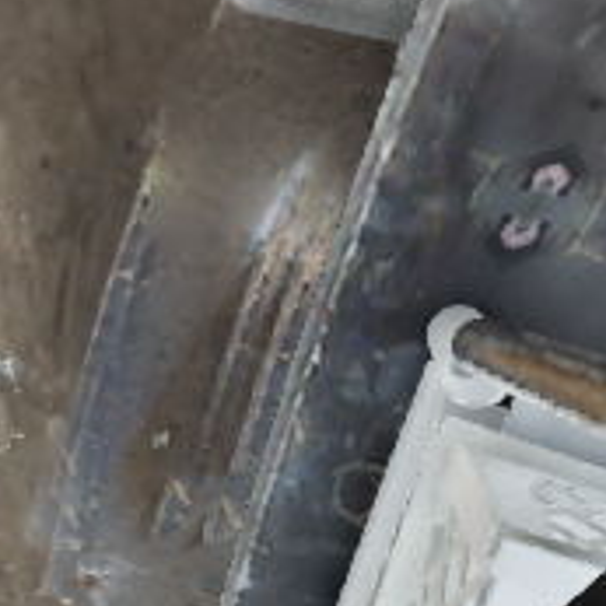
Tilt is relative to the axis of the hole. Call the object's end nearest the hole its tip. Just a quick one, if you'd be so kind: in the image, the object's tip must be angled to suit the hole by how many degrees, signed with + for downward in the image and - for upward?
-5°

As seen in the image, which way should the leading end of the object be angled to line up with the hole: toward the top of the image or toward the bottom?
top

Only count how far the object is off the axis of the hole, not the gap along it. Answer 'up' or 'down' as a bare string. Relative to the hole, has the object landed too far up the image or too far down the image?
up

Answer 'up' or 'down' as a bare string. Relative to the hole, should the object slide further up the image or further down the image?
down

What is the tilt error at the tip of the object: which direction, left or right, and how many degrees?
Left, 10°
